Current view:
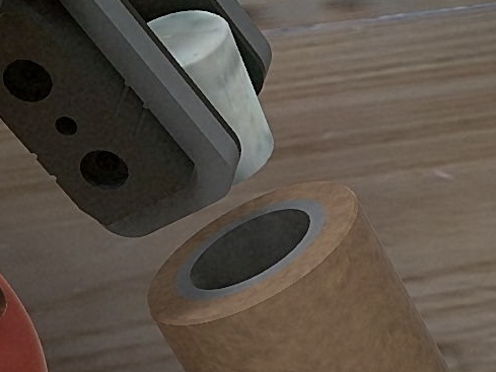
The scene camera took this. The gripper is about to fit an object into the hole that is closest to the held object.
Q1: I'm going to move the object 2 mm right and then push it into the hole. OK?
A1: No. That move goes the wrong way. Swing the object's back end 9.4 degrees left and 11.6 degrees away from the camera, pivoting on its leading end. Shift the object 2 mm left. Then guide it straight in.

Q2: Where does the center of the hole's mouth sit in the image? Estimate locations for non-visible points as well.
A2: [249, 248]

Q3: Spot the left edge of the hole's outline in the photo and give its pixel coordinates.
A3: [190, 282]

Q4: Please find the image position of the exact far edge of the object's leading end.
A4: [196, 128]

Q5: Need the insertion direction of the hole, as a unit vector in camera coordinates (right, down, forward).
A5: [0.46, 0.81, 0.35]

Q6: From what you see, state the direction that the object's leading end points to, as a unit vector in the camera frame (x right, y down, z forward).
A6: [0.27, 0.80, 0.53]

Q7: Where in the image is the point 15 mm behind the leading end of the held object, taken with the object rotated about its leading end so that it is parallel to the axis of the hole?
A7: [161, 69]

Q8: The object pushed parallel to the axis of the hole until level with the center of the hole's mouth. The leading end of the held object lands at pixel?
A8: [259, 243]

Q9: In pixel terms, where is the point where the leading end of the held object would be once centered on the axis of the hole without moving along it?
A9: [200, 162]
